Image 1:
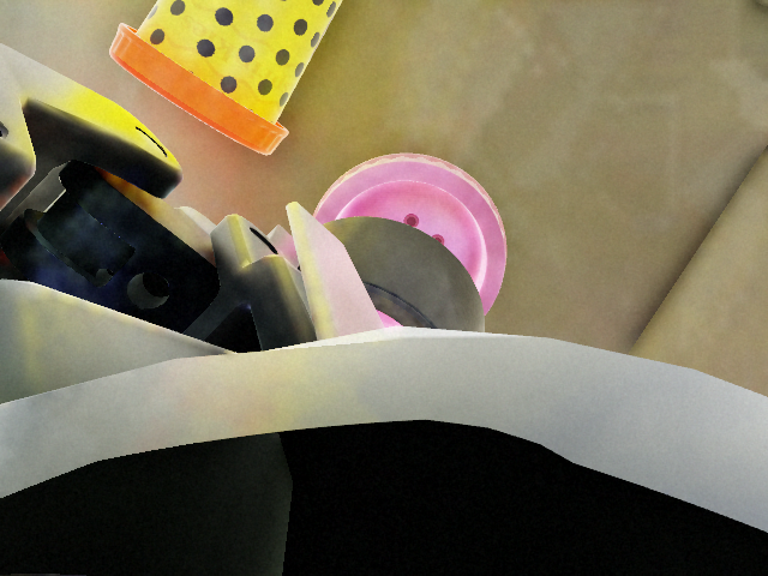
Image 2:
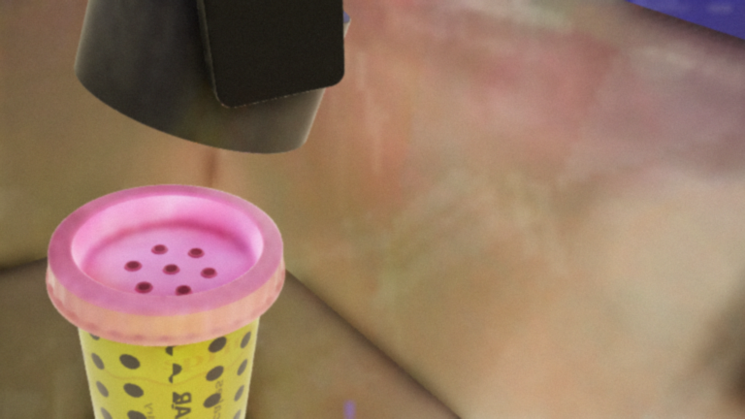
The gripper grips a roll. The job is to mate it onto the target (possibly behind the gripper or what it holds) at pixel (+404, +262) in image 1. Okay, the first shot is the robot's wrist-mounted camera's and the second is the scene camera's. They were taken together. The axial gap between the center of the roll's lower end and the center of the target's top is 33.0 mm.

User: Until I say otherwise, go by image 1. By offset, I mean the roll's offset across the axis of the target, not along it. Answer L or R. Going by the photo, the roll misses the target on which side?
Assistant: L
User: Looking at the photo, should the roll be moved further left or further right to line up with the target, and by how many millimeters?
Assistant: Further right, 4.5 mm
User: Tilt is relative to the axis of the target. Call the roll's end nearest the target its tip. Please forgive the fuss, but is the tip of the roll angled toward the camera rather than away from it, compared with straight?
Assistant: Yes
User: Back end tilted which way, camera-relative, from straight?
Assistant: Away from the camera.
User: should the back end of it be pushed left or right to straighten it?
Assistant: right
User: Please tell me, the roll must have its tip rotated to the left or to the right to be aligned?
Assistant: To the left.
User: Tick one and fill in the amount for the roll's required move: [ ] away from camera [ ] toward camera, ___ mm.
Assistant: Toward camera, 3.0 mm
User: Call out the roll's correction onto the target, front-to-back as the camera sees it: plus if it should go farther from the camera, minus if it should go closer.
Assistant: -3.0 mm
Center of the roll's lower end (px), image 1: (376, 315)
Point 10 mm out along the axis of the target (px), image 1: (403, 273)
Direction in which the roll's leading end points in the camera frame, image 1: [0.24, -0.47, 0.85]
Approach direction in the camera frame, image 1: [0.06, -0.30, 0.95]
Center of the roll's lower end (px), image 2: (196, 100)
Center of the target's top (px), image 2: (170, 237)
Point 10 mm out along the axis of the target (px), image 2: (170, 198)
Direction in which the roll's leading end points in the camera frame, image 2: [-0.37, 0.85, 0.37]
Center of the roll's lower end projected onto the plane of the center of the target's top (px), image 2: (195, 238)
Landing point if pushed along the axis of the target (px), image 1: (385, 270)
